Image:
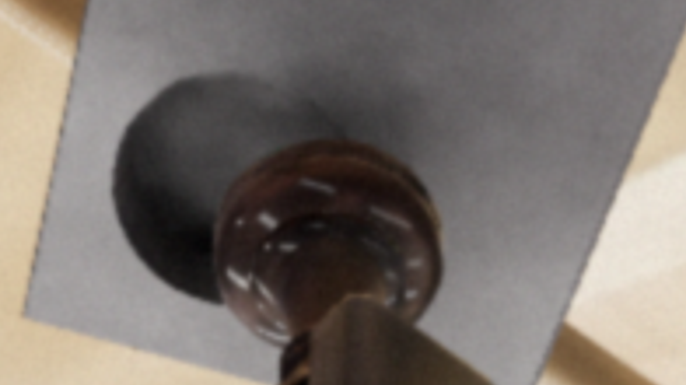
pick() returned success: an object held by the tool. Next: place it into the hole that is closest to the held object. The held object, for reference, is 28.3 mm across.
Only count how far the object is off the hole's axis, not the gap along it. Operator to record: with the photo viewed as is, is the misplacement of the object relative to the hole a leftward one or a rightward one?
Rightward
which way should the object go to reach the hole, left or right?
left
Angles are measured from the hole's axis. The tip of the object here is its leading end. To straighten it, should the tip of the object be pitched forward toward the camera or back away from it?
The tip should be pitched back away from the camera.
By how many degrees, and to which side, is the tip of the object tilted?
6° to the left
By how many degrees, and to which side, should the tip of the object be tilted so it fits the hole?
6° to the right
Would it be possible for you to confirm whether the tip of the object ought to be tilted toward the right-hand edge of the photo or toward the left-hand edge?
It ought to be tilted toward the right-hand edge.
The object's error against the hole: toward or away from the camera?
Toward
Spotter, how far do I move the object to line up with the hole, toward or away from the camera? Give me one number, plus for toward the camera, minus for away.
-3 mm
